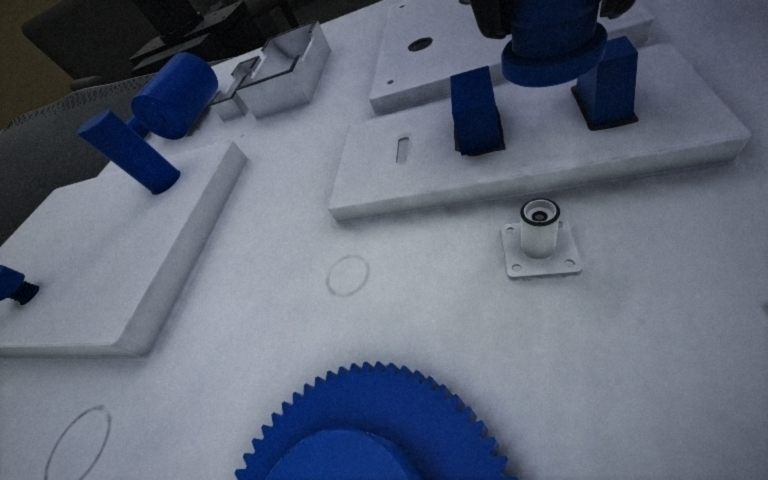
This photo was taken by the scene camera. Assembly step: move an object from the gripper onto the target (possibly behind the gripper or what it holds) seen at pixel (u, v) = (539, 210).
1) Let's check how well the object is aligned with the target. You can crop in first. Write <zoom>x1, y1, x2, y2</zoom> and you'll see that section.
<zoom>430, 0, 730, 300</zoom>
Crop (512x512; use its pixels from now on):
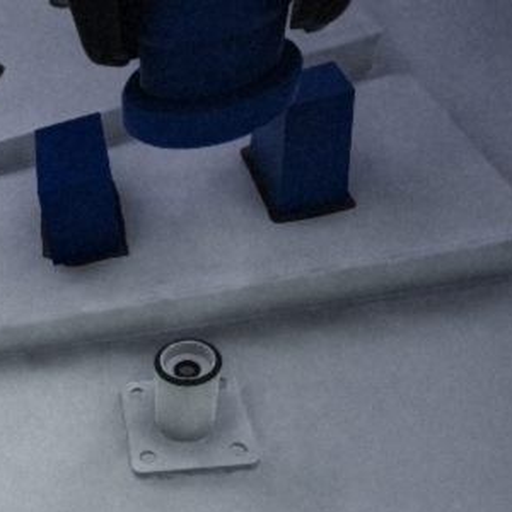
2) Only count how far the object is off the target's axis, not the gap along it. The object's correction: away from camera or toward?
Toward the camera.
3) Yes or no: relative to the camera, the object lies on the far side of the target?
Yes
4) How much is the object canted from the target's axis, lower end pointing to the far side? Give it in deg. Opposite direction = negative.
-1.7
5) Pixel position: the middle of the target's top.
[187, 359]
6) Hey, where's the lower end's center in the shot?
[204, 107]
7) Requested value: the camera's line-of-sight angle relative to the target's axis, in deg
39.4
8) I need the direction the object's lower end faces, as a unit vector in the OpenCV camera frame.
[0.33, 0.59, 0.74]
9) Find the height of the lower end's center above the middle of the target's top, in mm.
33
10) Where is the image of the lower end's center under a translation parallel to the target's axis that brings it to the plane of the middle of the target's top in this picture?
[191, 337]
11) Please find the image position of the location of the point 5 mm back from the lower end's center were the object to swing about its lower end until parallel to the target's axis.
[208, 52]
